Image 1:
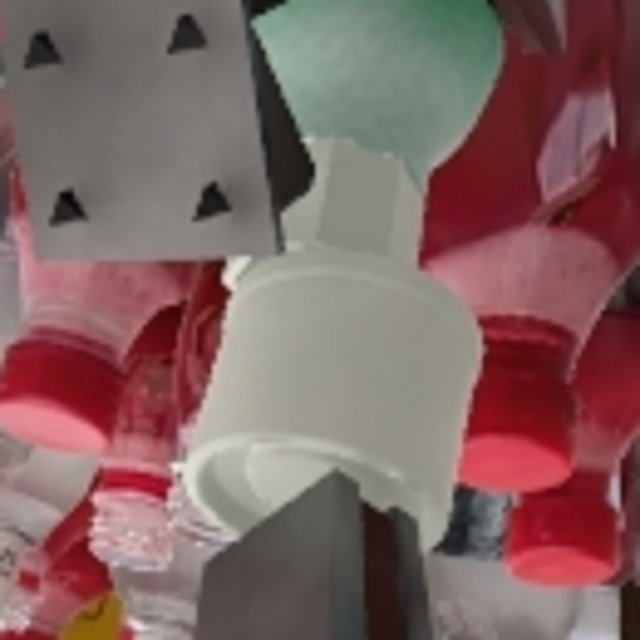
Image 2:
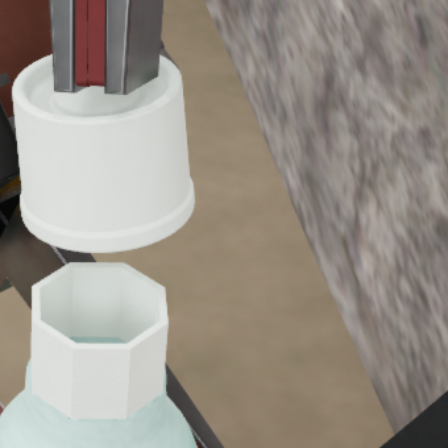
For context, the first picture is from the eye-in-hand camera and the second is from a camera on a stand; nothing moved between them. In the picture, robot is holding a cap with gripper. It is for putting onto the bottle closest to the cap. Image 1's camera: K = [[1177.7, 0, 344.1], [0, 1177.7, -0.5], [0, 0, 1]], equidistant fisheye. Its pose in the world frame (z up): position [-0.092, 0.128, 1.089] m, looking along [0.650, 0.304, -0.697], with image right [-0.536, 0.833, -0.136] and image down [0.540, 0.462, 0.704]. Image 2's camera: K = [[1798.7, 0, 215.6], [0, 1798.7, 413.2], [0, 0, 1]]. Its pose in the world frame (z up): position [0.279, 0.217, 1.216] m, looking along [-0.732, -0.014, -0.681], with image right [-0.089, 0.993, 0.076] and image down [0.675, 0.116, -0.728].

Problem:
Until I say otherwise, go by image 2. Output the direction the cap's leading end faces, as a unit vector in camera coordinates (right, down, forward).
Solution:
[0.04, 0.80, 0.60]

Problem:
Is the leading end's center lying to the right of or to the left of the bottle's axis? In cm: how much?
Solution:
right, 0.1 cm

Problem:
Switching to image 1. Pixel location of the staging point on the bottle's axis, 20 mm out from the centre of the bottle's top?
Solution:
[293, 425]

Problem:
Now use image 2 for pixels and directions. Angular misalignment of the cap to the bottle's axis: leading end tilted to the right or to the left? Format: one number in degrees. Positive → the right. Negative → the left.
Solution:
7

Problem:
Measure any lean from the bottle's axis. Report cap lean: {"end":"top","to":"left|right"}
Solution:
{"end":"top","to":"left"}

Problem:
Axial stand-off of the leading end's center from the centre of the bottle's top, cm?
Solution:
1.1 cm

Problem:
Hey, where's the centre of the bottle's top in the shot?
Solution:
[99, 304]

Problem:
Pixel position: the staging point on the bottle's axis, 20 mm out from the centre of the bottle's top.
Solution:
[103, 214]

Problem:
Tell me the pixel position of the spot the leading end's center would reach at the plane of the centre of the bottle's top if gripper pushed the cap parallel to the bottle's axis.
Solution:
[106, 258]

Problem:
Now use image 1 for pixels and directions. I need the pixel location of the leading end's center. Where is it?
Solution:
[356, 326]

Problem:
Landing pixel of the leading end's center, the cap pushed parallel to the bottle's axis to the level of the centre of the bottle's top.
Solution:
[367, 253]

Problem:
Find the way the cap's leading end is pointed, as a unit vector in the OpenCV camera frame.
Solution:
[0.19, -0.59, 0.79]

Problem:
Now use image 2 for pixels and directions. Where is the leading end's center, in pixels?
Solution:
[108, 212]

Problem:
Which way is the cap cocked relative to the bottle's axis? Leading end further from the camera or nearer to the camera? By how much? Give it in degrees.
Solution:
nearer, 6°

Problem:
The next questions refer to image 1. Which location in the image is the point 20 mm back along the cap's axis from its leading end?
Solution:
[323, 463]

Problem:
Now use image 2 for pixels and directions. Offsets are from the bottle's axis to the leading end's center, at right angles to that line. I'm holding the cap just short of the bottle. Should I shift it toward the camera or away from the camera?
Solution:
I should shift it toward the camera.

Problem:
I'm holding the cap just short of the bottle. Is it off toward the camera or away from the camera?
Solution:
It's off away from the camera.

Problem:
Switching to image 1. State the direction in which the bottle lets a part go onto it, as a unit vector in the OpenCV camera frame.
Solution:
[0.14, -0.70, 0.70]

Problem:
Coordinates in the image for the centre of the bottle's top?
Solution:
[316, 292]

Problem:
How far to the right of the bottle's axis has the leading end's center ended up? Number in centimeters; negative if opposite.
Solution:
0.6

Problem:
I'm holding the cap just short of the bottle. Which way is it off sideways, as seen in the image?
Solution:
Right.
